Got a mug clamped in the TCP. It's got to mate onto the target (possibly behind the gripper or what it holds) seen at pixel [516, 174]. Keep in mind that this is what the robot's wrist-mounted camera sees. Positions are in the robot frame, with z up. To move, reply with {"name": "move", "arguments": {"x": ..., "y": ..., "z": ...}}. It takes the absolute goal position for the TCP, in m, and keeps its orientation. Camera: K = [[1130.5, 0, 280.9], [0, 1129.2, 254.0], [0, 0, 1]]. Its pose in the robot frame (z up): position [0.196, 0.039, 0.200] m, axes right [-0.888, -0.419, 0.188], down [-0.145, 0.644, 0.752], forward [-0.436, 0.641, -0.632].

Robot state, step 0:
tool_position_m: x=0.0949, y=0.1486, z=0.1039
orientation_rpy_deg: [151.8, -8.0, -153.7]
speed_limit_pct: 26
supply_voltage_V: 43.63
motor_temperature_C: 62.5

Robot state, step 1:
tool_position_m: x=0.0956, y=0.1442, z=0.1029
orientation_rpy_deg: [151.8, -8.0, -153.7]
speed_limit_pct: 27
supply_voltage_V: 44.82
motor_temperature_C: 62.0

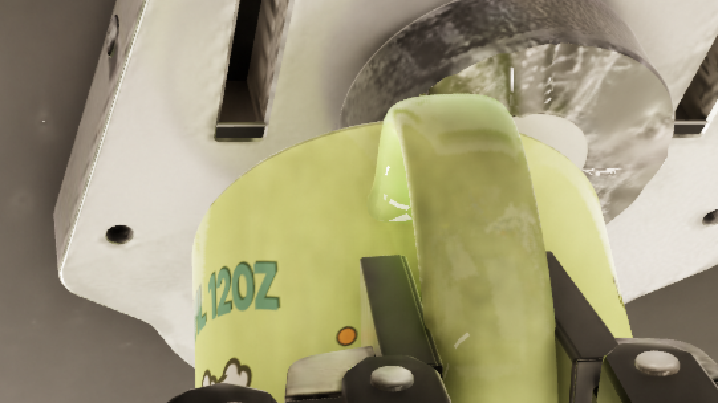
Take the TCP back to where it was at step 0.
{"name": "move", "arguments": {"x": 0.0949, "y": 0.1486, "z": 0.1039}}

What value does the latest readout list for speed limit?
27%
